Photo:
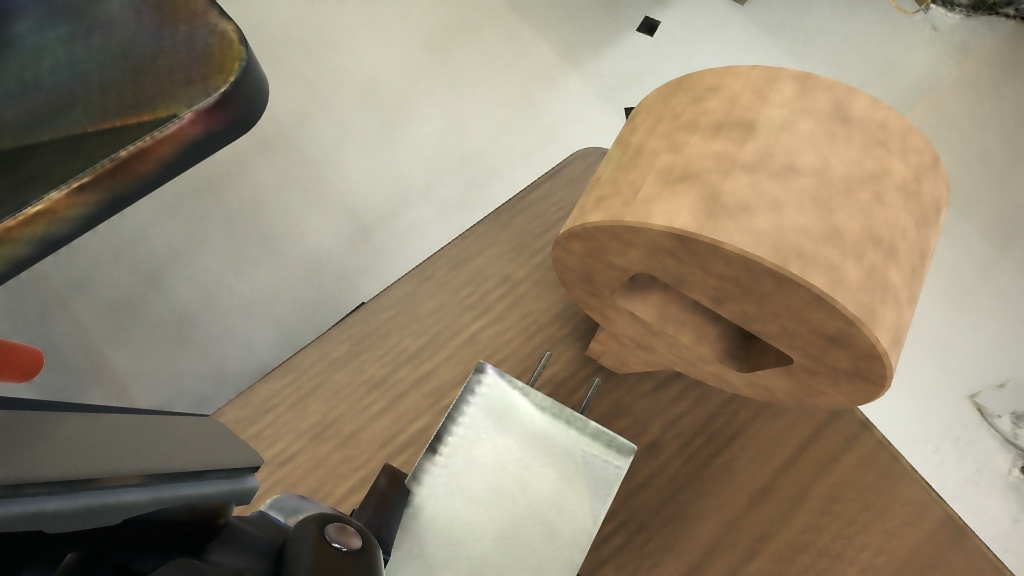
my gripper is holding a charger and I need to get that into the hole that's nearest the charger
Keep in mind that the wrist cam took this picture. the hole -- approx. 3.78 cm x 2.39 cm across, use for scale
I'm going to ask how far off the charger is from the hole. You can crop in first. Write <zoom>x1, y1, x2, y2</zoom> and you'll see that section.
<zoom>270, 6, 840, 576</zoom>
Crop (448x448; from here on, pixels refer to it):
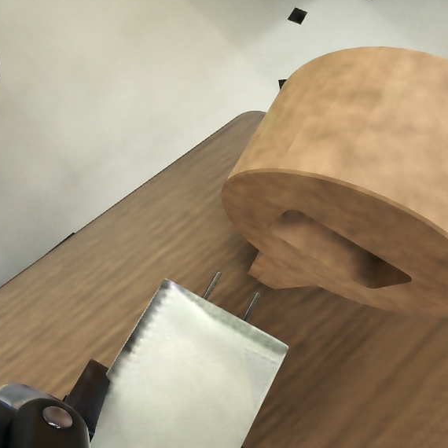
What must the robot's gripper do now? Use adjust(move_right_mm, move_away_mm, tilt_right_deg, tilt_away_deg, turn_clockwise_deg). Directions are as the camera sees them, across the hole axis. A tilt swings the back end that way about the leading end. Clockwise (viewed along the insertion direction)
adjust(19.7, 0.2, 1, -4, 1)
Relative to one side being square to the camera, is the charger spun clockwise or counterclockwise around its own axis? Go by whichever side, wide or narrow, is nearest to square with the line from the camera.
clockwise
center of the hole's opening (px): (333, 251)
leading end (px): (238, 282)
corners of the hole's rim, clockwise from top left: (264, 228), (291, 206), (418, 280), (368, 289)
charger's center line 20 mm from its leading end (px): (203, 346)
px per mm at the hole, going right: 3.7
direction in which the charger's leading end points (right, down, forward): [0.50, -0.84, 0.21]
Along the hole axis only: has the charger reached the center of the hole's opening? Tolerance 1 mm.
no
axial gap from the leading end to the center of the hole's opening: 2.11 cm
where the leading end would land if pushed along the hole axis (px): (270, 221)
